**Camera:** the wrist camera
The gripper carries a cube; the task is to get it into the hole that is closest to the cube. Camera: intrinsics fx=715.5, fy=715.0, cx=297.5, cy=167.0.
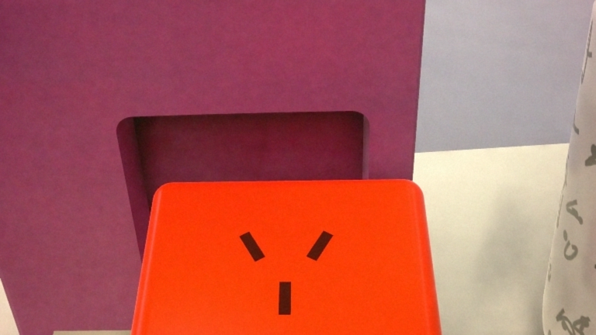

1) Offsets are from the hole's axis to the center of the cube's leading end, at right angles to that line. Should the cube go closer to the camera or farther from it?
Closer
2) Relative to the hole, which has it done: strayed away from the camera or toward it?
away
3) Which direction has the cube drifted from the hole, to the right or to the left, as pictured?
It has drifted to the right.
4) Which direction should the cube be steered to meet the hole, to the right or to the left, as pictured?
It should be steered to the left.
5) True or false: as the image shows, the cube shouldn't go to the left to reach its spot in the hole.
False
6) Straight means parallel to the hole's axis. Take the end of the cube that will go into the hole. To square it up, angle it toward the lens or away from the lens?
Away from the lens
